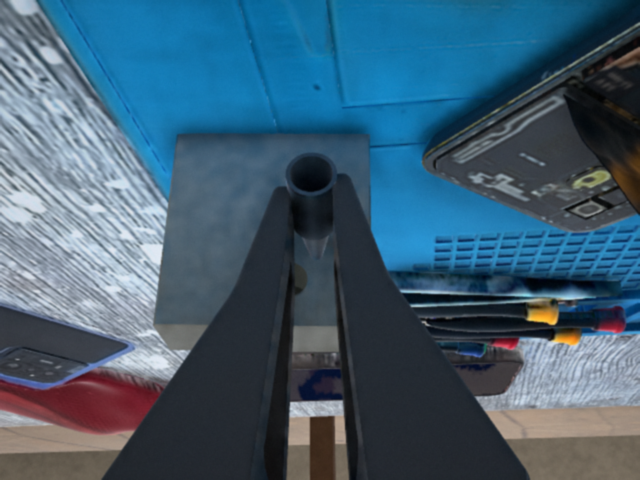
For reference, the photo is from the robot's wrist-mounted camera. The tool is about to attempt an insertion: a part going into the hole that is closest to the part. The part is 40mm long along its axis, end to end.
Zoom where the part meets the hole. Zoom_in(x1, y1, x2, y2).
zoom_in(230, 150, 410, 330)
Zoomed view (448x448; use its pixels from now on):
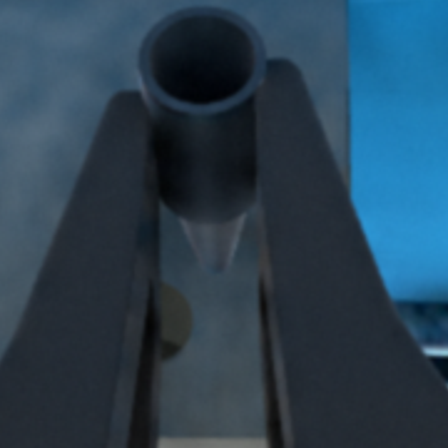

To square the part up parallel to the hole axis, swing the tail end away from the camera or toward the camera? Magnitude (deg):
0°

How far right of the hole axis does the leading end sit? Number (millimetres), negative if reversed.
8

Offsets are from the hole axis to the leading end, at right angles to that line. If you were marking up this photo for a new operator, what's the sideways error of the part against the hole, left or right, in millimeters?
Right, 8 mm

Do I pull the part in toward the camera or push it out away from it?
Pull it in toward the camera, 4 mm.

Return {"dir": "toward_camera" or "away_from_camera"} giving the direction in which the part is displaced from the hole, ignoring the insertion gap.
{"dir": "away_from_camera"}
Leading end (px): [215, 263]
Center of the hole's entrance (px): [144, 321]
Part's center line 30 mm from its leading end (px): [209, 118]
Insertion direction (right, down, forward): [0.02, 0.43, 0.90]
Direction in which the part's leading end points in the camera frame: [0.01, 0.43, 0.90]
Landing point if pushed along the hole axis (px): [216, 281]
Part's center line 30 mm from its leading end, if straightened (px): [207, 117]
